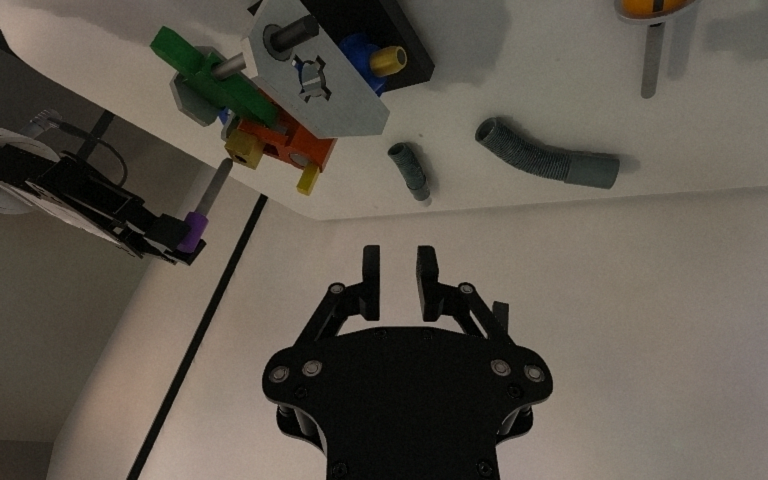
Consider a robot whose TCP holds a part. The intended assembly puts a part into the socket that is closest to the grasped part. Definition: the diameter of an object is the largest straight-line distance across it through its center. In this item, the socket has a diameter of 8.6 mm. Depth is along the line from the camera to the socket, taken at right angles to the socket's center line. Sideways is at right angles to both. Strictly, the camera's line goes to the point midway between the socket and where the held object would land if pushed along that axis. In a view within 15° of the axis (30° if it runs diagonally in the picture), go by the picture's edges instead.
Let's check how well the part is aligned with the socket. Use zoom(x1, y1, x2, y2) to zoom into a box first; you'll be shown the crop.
zoom(190, 110, 290, 210)
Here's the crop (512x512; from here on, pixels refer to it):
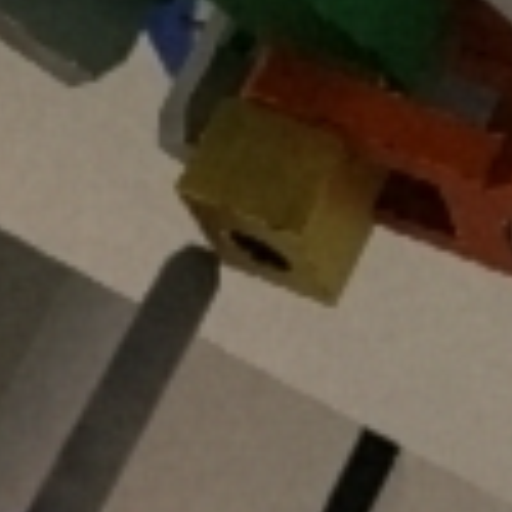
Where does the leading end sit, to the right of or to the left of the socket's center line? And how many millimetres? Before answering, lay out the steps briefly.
Leading end at (203, 254), socket at (257, 250)
Gap along the axis ≈ 2.1 mm
Pushed straight in, it lands at (209, 242)
Its miss has a component of 46.5 px left
Scale that way ≈ 7.72 px/mm
Offset = 46.5 / 7.72 = 6.0 mm
Answer: Left, 6.0 mm
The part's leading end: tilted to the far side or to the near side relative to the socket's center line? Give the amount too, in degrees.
Far side, 16°
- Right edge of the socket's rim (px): (287, 266)
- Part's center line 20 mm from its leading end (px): (146, 359)
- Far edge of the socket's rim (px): (252, 258)
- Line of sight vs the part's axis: 57°
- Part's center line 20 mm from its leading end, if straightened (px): (141, 373)
